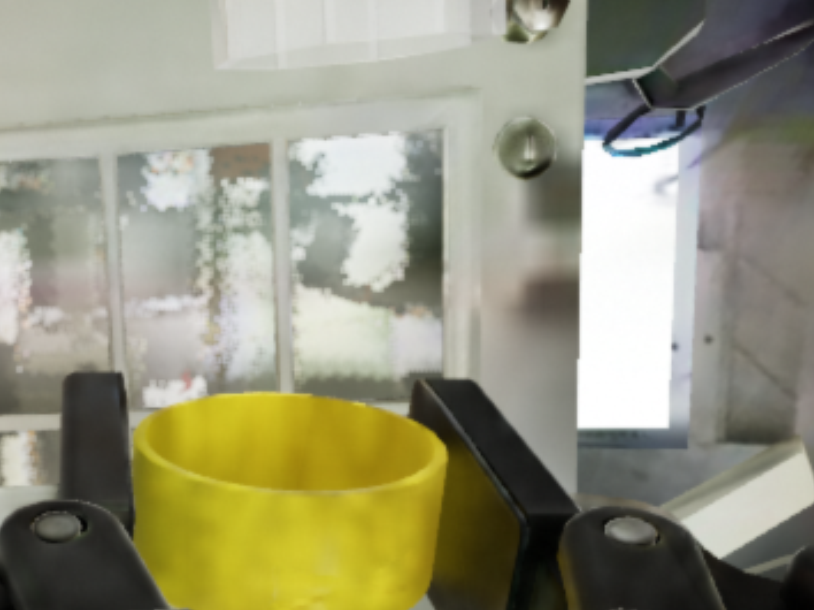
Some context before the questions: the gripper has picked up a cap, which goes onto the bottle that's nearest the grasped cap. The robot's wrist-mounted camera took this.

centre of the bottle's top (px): [354, 54]
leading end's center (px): [287, 438]
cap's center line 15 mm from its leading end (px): [277, 561]
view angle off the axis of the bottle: 86 deg
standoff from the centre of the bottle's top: 39.9 mm
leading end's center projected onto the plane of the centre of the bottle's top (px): [275, 63]
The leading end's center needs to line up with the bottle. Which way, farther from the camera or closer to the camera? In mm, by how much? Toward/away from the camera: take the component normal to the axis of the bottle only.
Can't tell exactly from this view: somewhere between 12.0 mm closer and 0.0 mm. A closer look or another angle would help.
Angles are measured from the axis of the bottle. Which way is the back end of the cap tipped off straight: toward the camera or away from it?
The back end is tipped away from the camera.
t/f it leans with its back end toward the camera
false
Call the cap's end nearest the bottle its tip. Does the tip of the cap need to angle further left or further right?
Further left
